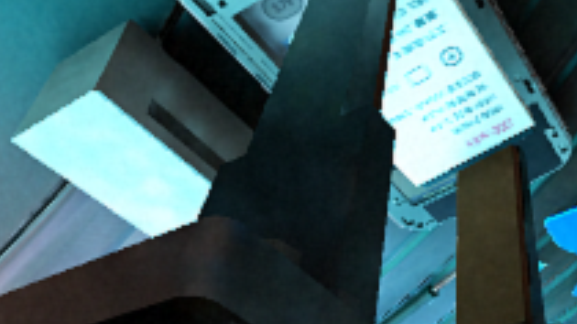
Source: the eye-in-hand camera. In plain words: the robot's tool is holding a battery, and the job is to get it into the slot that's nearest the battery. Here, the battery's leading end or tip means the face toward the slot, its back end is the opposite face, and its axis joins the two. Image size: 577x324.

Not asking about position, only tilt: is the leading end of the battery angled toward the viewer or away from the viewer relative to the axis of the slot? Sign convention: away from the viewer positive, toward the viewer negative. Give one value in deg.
-1
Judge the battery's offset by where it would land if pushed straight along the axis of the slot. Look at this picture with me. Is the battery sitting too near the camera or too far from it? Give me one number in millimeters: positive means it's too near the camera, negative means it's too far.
+6.4 mm
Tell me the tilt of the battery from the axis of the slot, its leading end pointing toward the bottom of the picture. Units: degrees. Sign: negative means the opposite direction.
+1
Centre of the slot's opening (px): (228, 172)
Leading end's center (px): (360, 121)
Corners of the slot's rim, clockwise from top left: (152, 97), (294, 220), (293, 236), (146, 113)
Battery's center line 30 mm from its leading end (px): (475, 56)
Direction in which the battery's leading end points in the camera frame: [-0.86, 0.47, 0.21]
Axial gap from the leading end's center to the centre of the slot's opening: 3.92 cm
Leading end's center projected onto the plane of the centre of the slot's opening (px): (223, 193)
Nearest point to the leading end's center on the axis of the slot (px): (360, 102)
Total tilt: 2 deg
